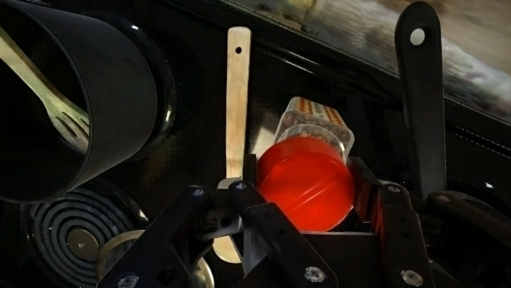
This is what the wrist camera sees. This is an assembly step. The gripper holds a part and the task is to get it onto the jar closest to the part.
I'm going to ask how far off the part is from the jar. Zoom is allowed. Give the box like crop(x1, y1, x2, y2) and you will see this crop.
crop(240, 90, 410, 260)
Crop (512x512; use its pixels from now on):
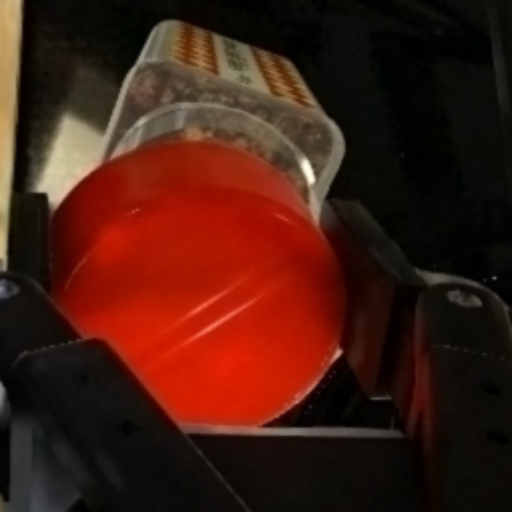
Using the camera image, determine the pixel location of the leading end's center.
(177, 267)
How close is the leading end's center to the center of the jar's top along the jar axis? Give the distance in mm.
13.9 mm
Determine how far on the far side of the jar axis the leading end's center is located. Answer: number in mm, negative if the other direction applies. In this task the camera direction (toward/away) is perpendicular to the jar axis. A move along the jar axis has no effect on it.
1.1
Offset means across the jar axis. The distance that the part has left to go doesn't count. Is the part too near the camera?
No
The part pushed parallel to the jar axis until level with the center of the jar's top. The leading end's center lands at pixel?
(178, 243)
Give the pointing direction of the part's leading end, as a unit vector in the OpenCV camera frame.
[-0.02, -0.40, 0.92]
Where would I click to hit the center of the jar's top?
(203, 239)
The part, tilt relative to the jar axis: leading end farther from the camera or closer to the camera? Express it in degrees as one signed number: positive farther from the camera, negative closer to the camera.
-8
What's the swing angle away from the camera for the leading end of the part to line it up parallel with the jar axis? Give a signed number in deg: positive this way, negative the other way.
8
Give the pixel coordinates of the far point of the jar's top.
(201, 344)
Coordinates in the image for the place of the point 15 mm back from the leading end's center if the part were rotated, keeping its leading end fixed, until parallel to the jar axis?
(175, 298)
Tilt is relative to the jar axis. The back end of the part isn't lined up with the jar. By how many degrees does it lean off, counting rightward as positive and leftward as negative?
+10°
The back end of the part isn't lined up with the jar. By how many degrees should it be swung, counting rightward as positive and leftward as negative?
-10°
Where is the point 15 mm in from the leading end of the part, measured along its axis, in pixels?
(189, 308)
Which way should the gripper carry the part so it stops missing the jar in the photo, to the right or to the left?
It should carry it to the right.
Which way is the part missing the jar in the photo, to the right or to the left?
It's missing it to the left.
